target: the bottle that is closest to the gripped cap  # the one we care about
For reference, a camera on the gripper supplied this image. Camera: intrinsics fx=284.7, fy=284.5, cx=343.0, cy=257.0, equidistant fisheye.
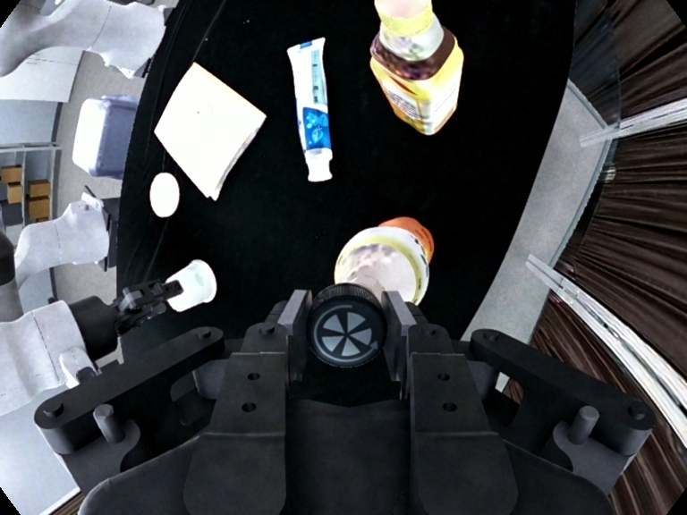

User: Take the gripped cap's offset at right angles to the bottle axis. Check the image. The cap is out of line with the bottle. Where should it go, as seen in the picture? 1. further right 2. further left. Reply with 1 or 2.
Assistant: 2

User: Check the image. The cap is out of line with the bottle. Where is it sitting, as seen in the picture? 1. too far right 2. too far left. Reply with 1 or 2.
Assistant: 1

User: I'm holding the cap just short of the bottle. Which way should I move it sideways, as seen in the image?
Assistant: Left.

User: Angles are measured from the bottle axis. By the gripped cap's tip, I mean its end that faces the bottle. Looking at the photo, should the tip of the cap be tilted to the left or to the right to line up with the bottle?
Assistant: To the right.

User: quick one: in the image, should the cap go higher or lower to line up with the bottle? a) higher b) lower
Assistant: b

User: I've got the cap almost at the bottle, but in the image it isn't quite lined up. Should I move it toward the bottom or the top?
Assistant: bottom
